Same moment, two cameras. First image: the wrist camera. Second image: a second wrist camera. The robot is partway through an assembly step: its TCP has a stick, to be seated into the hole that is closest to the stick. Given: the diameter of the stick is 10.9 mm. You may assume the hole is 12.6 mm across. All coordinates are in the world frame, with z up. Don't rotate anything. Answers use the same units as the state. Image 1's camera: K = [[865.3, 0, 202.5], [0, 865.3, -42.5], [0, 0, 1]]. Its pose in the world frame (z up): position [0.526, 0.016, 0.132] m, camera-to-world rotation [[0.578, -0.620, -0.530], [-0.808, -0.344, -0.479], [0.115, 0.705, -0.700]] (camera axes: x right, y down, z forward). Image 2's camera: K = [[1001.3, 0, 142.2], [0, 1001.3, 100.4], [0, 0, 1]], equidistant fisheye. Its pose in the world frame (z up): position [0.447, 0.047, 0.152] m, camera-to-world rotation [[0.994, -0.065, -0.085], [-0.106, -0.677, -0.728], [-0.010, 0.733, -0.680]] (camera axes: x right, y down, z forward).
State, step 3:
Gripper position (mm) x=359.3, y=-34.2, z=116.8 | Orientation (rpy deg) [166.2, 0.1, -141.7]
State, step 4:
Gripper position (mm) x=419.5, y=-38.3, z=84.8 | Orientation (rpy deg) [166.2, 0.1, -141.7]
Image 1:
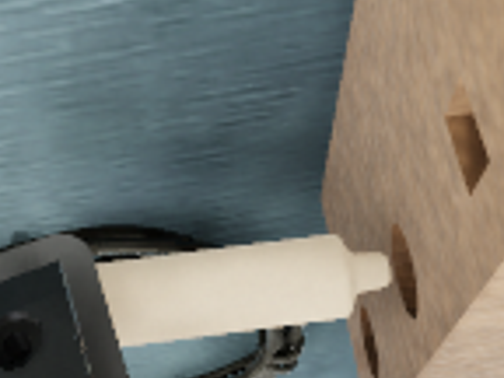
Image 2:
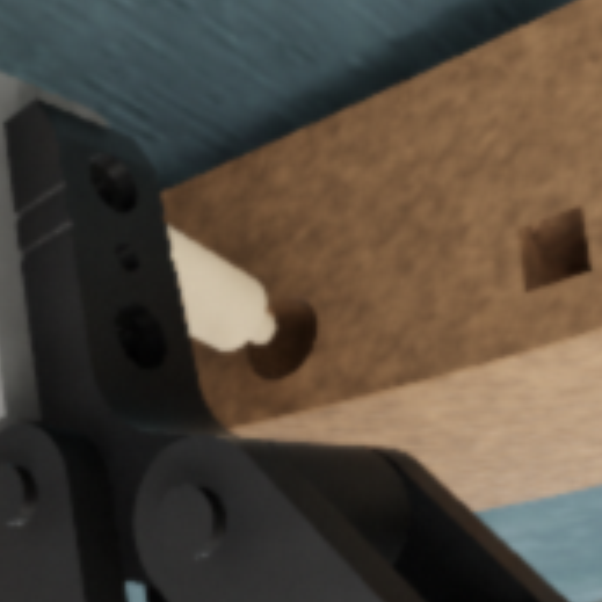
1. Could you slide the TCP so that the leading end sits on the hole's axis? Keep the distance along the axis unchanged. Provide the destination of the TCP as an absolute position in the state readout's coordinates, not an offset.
x=420.5, y=-37.5, z=85.8

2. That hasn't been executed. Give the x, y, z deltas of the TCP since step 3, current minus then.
x=60.2, y=-4.1, z=-32.0

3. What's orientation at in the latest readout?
[166.2, 0.1, -141.7]
